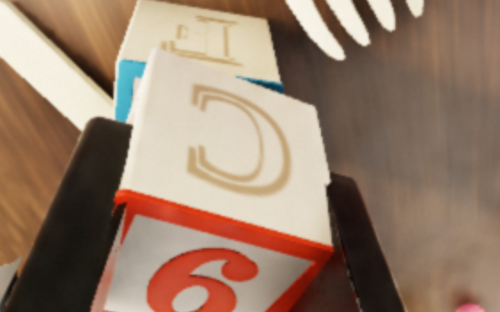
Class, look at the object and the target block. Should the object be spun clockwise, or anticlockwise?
anticlockwise
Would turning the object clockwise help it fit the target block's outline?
No.
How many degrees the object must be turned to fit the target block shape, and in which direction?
13° counterclockwise
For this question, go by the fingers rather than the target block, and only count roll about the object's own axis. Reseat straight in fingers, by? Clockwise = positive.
-6°
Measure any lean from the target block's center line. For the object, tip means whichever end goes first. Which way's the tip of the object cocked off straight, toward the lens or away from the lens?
Toward
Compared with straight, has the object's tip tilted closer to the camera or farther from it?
Closer to the camera.
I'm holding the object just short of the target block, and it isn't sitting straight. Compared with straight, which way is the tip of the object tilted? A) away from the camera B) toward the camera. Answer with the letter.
B
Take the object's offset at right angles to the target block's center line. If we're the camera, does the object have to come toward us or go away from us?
away from us
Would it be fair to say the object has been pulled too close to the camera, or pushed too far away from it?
pulled
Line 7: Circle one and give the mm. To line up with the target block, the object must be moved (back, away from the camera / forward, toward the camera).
Back, away from the camera, 2 mm
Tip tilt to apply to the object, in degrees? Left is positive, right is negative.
+2°
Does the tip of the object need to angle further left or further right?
Further left
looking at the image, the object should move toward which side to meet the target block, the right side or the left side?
the left side
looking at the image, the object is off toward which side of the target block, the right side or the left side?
the right side
